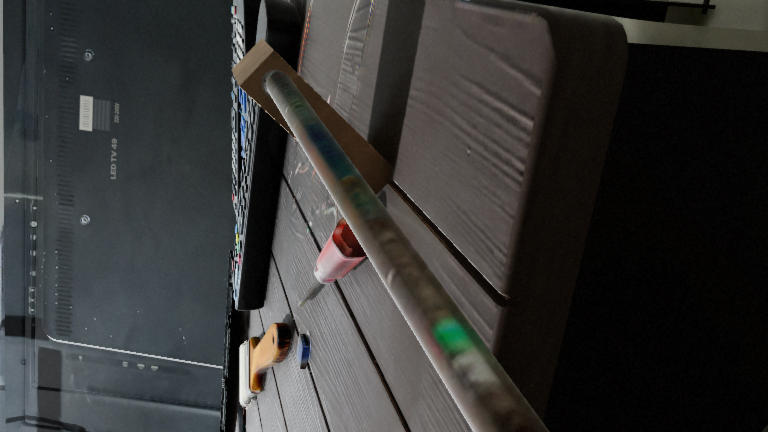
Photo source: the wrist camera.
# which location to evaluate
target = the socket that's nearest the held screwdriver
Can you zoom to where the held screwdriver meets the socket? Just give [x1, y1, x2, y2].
[160, 0, 320, 160]
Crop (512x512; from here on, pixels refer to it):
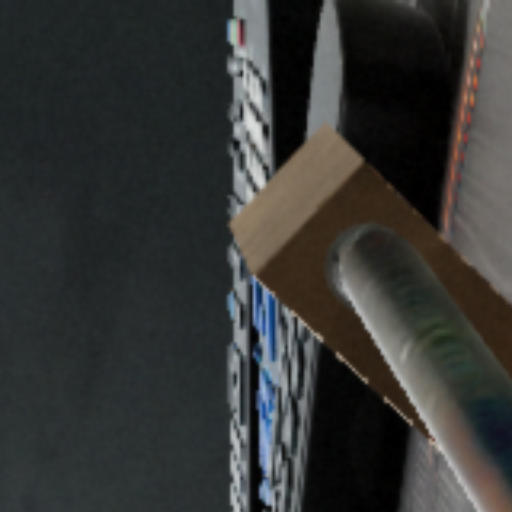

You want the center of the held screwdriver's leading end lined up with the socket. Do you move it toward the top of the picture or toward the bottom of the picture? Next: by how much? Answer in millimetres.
8 mm down

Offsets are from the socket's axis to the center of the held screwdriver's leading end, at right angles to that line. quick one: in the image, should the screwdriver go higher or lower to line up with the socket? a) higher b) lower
b

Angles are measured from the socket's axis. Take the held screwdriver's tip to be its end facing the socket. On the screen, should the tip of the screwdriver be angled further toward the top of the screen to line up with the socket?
No

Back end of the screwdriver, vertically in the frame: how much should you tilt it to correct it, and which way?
7°, up

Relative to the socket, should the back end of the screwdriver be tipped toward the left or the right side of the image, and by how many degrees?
Toward the left side, 3 degrees

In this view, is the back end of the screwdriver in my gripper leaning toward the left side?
No
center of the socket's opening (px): x=369, y=268
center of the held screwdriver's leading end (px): x=357, y=235
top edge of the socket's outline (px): x=367, y=229
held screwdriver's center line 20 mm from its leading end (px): x=409, y=314
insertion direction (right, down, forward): [-0.25, -0.32, 0.91]
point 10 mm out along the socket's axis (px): x=383, y=287
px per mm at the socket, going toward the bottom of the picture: 11.5

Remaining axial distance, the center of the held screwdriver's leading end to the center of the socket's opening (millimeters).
Can't tell exactly from nearly end-on: about 24 to 46 mm. A side view would help.
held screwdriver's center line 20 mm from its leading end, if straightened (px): x=391, y=280
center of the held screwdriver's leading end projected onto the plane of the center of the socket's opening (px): x=311, y=176
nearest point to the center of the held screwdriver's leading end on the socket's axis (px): x=425, y=343
